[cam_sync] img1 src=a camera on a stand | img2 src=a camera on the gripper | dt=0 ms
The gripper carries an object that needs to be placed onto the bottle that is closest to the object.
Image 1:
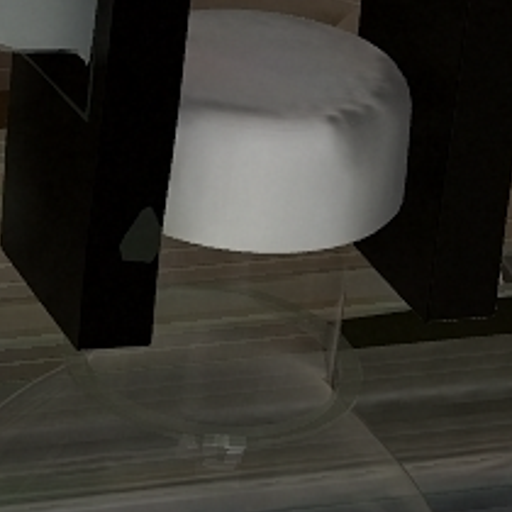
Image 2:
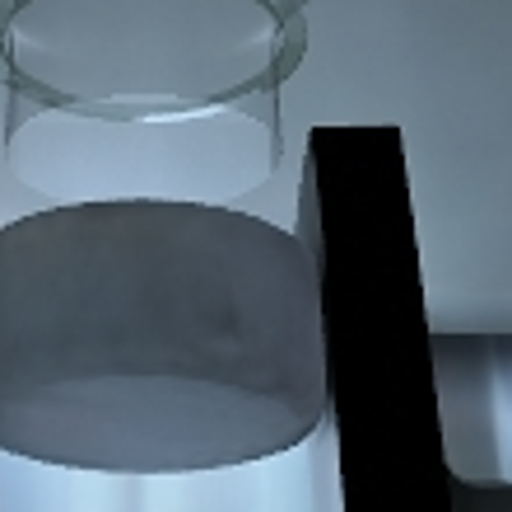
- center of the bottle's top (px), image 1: (226, 263)
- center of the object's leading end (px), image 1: (244, 184)
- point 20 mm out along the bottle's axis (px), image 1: (253, 69)
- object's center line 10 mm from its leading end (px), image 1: (255, 82)
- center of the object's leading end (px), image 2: (141, 279)
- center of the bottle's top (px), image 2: (142, 158)
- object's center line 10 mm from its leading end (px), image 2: (141, 405)
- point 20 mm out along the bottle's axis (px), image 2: (143, 409)
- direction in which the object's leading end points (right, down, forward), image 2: [0.02, -0.83, 0.55]
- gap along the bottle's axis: 9.4 mm
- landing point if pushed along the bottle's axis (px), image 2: (140, 168)
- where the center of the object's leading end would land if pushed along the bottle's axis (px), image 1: (231, 274)
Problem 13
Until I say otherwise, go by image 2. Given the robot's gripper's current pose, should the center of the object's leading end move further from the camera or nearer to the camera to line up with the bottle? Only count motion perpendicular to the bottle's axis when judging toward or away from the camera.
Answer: nearer
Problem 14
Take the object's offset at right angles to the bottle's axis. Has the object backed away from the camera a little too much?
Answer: Yes
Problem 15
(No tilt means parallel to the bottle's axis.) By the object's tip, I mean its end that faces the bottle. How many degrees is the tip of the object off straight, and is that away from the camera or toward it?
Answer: 4°, away from the camera
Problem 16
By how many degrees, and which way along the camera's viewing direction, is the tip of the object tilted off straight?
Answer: 4° away from the camera
